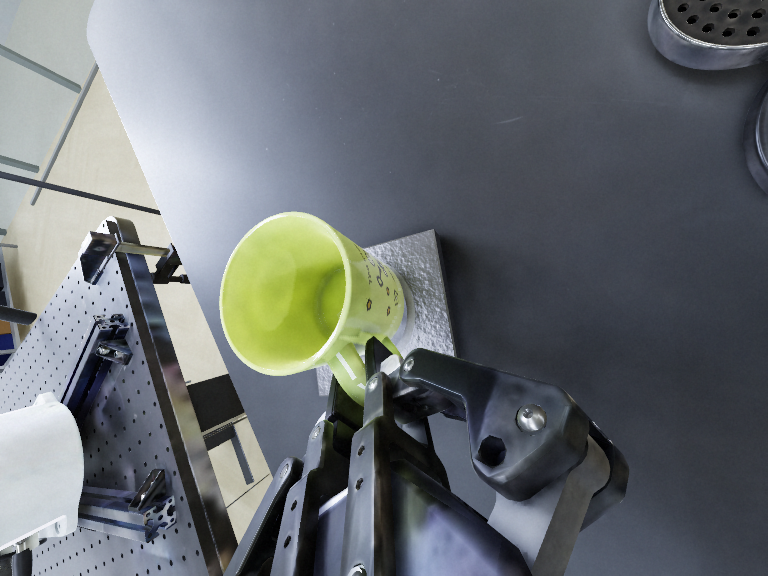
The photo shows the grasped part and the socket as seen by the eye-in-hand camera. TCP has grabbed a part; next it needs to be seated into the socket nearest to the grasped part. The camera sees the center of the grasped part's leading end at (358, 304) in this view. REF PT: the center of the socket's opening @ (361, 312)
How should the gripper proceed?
Tilt the part's back end 6 deg down in the image and 3 deg away from the camera, pivoting on its leading end. Shift the part 7.4 mm down in the image and 1.4 mm away from the camera. Then push it straight in.
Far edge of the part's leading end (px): (317, 308)
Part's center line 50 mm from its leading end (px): (326, 298)
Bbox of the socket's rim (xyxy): [322, 265, 406, 360]
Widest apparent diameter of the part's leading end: 97 px
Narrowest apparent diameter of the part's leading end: 86 px
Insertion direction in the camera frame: [0.39, 0.03, 0.92]
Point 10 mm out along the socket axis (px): (356, 313)
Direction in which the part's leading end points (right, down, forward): [0.35, 0.14, 0.93]
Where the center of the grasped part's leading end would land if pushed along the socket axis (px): (362, 304)
